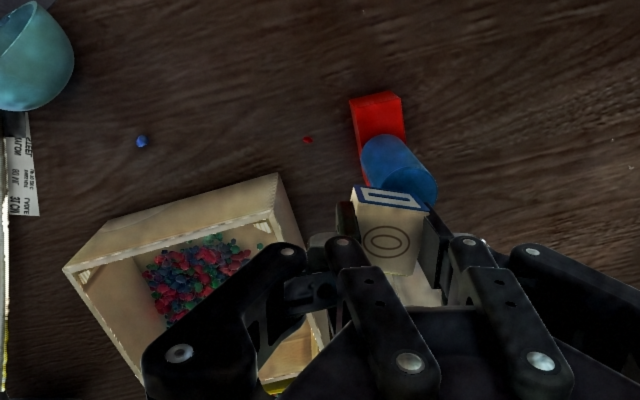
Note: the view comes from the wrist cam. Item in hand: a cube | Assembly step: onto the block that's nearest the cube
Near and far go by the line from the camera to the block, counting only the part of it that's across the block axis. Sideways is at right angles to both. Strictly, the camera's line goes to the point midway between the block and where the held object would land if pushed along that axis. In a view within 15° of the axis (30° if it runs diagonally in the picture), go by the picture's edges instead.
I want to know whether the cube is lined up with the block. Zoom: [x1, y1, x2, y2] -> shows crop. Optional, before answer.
[250, 70, 490, 310]
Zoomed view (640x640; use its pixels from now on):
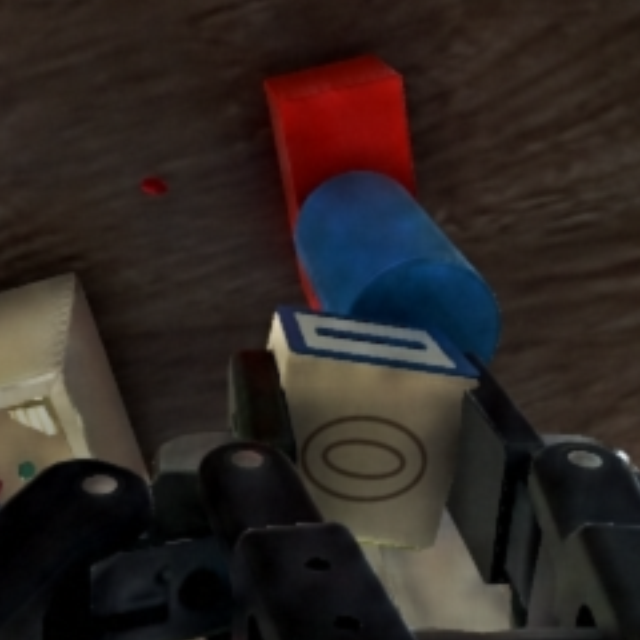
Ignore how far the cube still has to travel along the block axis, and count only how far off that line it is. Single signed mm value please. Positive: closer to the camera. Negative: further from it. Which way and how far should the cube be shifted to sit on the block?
1.0
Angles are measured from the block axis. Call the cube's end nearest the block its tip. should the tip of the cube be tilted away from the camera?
no
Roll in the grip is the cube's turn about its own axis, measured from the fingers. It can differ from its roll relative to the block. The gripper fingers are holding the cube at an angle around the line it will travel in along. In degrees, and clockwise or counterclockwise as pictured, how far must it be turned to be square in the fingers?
9 degrees, counterclockwise
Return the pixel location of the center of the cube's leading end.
(338, 395)
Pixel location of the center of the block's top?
(422, 336)
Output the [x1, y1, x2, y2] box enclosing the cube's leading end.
[242, 300, 438, 484]
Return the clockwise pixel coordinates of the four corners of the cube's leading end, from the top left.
(276, 300), (438, 327), (397, 484), (242, 460)
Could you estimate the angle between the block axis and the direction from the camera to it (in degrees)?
29 degrees
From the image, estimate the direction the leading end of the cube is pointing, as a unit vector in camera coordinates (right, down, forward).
[-0.02, -0.30, 0.95]
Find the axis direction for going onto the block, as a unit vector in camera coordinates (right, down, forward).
[-0.05, -0.42, 0.90]
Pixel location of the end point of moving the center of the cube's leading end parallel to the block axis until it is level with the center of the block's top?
(334, 384)
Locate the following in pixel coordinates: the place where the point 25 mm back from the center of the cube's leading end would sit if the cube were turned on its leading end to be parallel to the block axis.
(367, 468)
